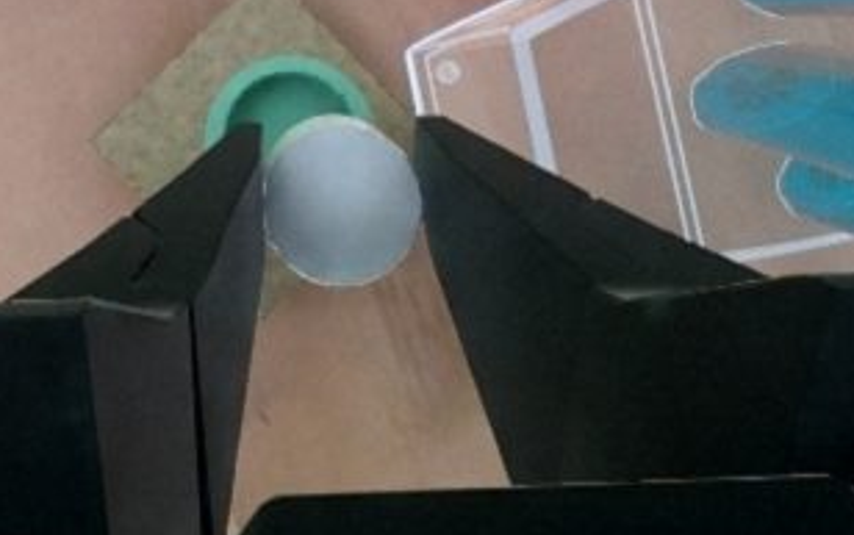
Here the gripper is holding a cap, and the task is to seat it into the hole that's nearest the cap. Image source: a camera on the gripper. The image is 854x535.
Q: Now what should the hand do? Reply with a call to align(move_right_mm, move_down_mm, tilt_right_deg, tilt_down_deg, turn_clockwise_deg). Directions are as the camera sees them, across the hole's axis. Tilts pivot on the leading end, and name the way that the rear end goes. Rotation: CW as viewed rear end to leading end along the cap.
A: align(-6.7, -4.8, 0, 0, 0)
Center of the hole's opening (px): [290, 141]
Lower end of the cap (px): [333, 186]
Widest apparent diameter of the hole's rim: 142 px
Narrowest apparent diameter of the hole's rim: 140 px
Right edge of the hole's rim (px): [360, 141]
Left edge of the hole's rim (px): [219, 141]
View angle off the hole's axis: 5.1°
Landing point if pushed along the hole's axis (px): [323, 165]
